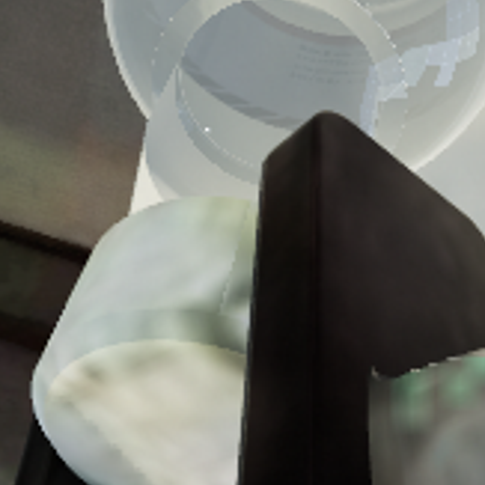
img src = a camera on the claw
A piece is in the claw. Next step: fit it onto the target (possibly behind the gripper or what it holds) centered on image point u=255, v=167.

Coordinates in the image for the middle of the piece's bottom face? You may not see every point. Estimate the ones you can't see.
(233, 318)
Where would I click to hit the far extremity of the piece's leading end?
(205, 406)
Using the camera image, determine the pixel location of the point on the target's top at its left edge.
(143, 132)
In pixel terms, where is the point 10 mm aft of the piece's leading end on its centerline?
(209, 407)
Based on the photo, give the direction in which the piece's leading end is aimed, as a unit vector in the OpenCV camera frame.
[0.14, -0.66, 0.74]
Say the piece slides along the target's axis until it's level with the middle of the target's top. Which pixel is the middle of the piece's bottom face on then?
(269, 191)
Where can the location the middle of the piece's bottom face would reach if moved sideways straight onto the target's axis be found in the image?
(215, 292)
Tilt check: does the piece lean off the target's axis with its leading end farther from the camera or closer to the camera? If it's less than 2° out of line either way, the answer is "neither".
neither
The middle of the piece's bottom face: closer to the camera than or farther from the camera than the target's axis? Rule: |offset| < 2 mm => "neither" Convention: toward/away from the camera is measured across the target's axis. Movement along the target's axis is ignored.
farther
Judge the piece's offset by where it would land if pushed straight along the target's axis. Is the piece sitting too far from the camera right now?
Yes
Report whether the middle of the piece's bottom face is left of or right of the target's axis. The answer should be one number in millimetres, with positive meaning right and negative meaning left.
2.1
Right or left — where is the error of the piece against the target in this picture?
Right
